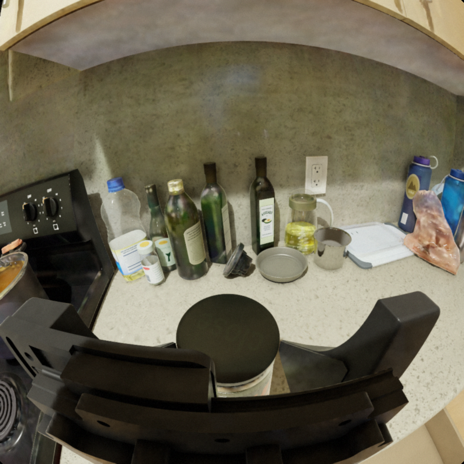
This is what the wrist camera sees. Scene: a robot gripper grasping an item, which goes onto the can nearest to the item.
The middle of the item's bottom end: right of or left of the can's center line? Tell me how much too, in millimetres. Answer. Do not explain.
Right, 0.5 mm
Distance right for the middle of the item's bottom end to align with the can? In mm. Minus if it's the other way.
-0.5
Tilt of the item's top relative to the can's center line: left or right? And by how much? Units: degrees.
Right, 4°
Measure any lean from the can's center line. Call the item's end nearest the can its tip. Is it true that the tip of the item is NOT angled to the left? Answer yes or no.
no
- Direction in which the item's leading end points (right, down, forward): [-0.01, 0.81, 0.59]
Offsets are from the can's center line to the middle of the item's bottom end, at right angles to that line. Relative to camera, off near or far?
Far
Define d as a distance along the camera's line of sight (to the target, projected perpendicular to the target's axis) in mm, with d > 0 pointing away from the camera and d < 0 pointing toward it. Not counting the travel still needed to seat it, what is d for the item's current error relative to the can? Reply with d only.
1.5
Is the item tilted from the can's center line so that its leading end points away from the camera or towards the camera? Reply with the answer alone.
Away
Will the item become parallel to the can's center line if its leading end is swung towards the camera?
Yes
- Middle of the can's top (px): (228, 345)
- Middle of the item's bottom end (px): (227, 338)
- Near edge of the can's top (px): (236, 387)
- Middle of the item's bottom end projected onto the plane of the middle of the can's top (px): (228, 344)
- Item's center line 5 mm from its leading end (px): (227, 335)
